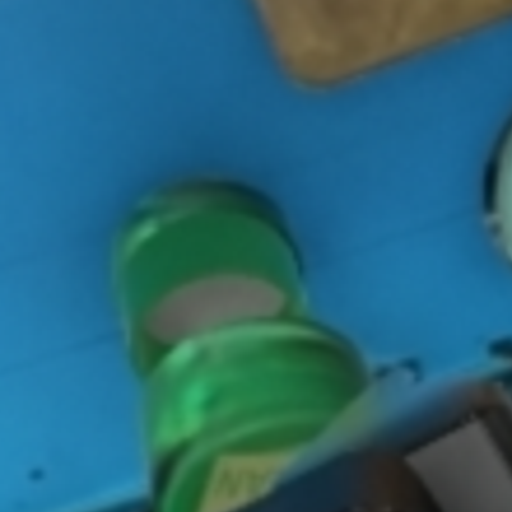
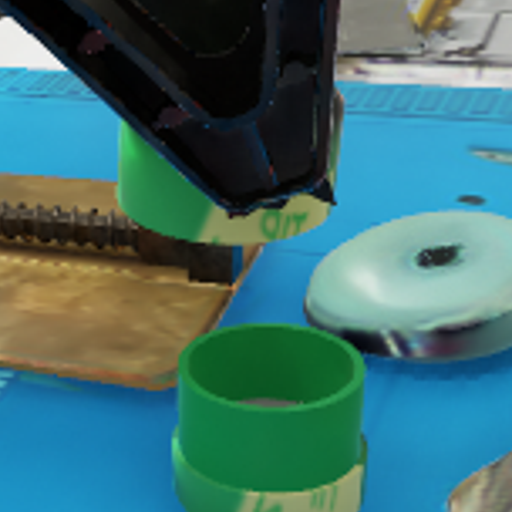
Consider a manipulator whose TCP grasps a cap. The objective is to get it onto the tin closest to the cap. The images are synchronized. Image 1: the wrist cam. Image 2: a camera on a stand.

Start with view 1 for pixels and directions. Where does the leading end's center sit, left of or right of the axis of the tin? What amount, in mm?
2.8 mm right

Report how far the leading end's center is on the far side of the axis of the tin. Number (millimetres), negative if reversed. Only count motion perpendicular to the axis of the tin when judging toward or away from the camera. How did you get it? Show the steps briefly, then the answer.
View 1: leading end at [256, 405], tin at [221, 343]
View 2: leading end at [223, 197], tin at [269, 364]
Let g be the gap along the axis, d the offset away from view 1's camera, and s the offset to the right in view 1
s ≈ 2.8 mm
In view 1 it looks 8.6 mm out along the axis: 0.63 g + 0.78 d - 0.01 s = 8.6
In view 2 it looks 24.0 mm out along the axis: 0.86 g - 0.2 d + 0.46 s = 24.0
Solving: g = 24.4 mm, d = -8.6 mm
Answer: -8.6

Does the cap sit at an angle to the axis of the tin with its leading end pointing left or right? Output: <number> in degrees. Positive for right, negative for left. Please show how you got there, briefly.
Leading end at [256, 405]
10 mm back along its center line: [269, 462]
If it were straight, that would be at [268, 458]
The difference has a component of 0.2 px right
At about 8.31 px/mm, that's 0.2 / 8.31 = 0.0 mm
Its back end leans asin(0.0 / 10) = 0° that way
Answer: 0

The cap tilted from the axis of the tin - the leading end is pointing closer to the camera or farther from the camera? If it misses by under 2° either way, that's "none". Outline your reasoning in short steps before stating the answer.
If it were straight, the cap would be seen about 41° from end-on
It's seen about 45° from end-on
Its back end leans 45 - 41 = 4° farther from the camera, so its leading end points closer to the camera
Answer: Closer

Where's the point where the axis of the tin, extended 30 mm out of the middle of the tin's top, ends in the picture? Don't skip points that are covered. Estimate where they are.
[251, 488]

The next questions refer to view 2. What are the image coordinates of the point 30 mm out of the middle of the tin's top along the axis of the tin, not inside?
[273, 176]

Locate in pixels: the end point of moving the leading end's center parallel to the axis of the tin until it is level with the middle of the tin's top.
[222, 343]

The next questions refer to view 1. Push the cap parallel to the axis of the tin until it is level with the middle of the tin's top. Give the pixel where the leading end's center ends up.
[230, 291]
